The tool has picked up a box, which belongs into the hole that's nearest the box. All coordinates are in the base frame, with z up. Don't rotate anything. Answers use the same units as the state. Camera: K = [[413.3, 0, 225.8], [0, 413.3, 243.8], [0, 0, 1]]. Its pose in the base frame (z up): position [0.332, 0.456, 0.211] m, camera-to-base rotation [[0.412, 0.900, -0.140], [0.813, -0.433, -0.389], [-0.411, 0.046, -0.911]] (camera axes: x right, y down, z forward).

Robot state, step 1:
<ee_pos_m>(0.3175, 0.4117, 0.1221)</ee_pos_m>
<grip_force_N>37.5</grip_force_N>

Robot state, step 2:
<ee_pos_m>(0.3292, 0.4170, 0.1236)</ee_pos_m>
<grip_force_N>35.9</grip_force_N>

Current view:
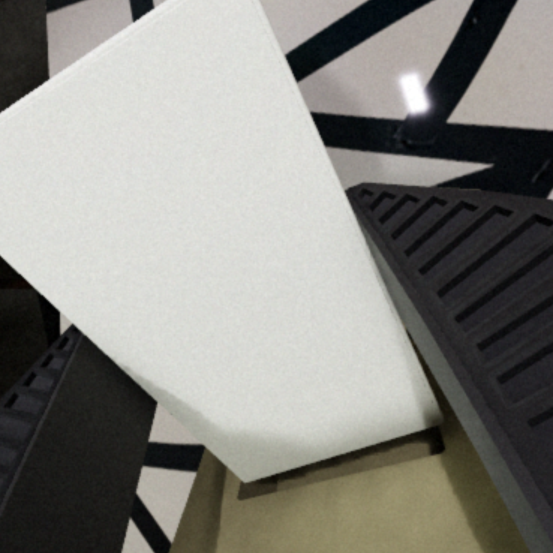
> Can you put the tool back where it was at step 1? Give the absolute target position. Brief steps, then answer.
Now at (0.3292, 0.4170, 0.1236)
Move by (-0.0117, -0.0053, -0.0015)
x: 0.3292 - 0.0117 = 0.3175
y: 0.4170 - 0.0053 = 0.4117
z: 0.1236 - 0.0015 = 0.1221
Final answer: (0.3175, 0.4117, 0.1221)
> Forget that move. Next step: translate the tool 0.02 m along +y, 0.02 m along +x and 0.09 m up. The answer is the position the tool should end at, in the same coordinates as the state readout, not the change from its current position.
(0.3492, 0.4370, 0.2136)
